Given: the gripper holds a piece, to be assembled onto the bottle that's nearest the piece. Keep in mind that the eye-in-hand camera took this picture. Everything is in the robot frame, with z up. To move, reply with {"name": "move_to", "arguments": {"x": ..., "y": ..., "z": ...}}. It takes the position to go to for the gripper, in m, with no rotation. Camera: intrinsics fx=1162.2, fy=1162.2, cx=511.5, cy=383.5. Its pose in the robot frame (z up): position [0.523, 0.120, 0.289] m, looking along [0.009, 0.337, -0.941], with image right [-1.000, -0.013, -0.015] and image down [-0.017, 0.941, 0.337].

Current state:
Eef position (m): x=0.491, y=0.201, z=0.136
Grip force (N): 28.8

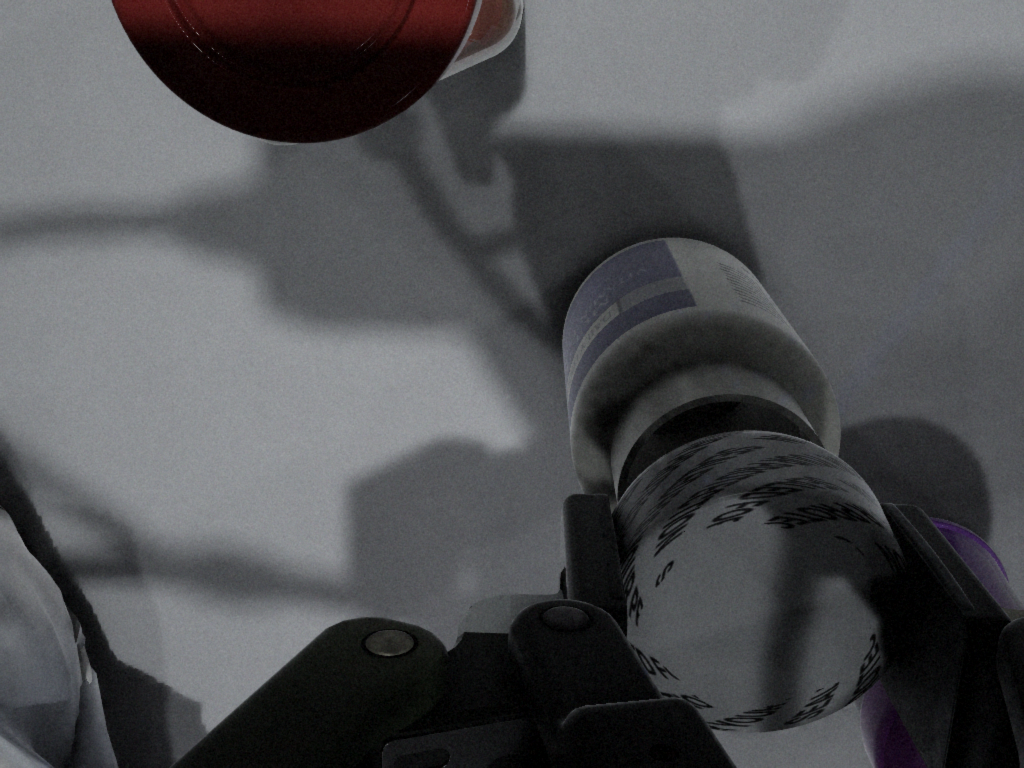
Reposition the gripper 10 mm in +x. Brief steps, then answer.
Now at x=0.491, y=0.201, z=0.136
Move by x=0.010, y=0.000, z=0.000
x: 0.491 + 0.010 = 0.501
y: 0.201 + 0.000 = 0.201
z: 0.136 + 0.000 = 0.136
Answer: {"name": "move_to", "arguments": {"x": 0.501, "y": 0.201, "z": 0.136}}
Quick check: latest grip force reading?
28.8 N
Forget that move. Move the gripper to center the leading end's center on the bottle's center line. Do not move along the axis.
{"name": "move_to", "arguments": {"x": 0.491, "y": 0.201, "z": 0.136}}
